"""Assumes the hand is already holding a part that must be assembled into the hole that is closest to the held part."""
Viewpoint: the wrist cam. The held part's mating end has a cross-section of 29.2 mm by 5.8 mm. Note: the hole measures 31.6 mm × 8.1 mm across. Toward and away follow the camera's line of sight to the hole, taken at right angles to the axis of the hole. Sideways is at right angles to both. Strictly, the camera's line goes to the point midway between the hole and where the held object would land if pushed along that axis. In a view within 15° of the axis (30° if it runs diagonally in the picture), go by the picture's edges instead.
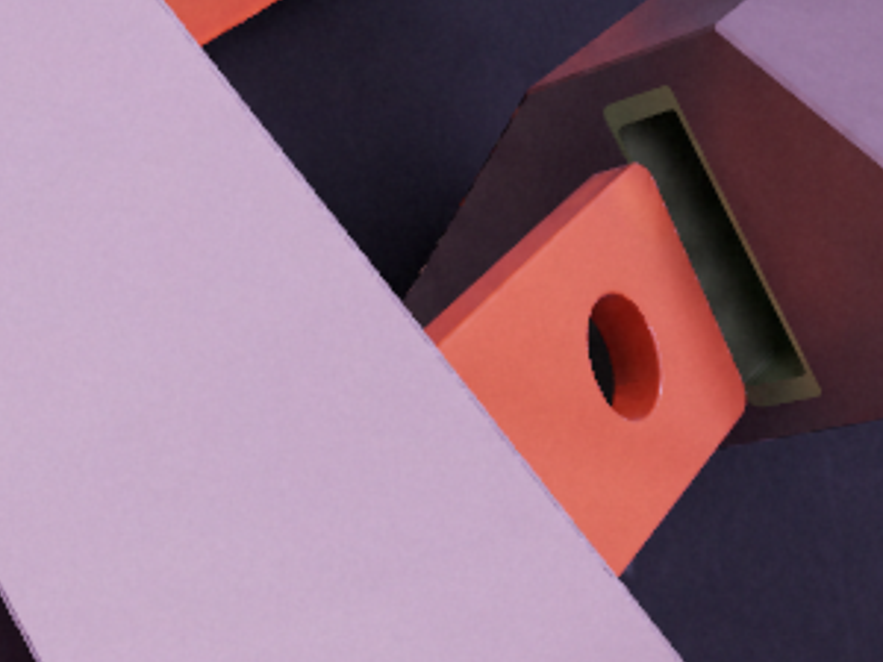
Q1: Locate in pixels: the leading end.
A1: (675, 284)
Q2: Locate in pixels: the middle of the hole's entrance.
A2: (711, 251)
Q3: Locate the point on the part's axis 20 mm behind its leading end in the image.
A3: (596, 370)
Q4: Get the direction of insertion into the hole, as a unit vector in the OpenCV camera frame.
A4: [0.60, -0.45, 0.66]
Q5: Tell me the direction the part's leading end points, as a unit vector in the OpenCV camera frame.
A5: [0.51, -0.40, 0.76]
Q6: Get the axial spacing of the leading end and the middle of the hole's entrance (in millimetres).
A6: 5.3 mm
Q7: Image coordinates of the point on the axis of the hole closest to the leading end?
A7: (686, 274)
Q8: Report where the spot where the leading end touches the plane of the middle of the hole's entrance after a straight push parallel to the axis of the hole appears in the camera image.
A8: (700, 261)
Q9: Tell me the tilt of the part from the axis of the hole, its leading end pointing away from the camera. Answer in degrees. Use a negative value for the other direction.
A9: +8
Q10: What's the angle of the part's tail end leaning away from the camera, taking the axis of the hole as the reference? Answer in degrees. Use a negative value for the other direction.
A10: -8
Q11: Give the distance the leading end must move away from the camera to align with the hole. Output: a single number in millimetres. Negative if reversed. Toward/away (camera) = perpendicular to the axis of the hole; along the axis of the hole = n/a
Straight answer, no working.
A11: -2.0
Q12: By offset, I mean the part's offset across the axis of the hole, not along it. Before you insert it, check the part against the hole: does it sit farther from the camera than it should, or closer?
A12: Farther
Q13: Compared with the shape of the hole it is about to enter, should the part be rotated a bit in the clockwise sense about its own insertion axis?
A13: No
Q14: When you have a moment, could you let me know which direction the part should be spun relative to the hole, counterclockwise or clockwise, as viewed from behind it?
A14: Counterclockwise
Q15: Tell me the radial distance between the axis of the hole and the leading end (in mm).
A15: 2.0 mm
